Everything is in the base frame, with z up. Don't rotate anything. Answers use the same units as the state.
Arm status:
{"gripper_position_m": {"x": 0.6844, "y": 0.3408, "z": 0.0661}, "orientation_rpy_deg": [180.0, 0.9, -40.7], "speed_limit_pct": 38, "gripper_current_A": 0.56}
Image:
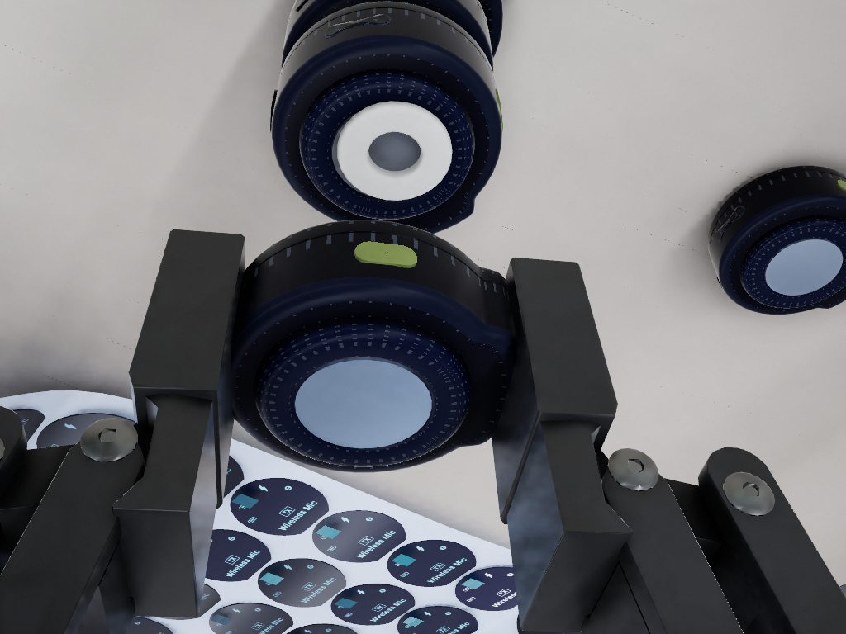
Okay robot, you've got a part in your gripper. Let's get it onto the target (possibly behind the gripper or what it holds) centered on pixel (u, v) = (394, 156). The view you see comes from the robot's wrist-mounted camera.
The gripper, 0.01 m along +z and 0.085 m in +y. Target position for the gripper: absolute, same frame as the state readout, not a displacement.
{"x": 0.6844, "y": 0.4258, "z": 0.0761}

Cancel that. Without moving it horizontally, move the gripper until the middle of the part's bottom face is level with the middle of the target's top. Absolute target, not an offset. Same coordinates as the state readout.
{"x": 0.6844, "y": 0.3408, "z": 0.0433}

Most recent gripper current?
0.56 A
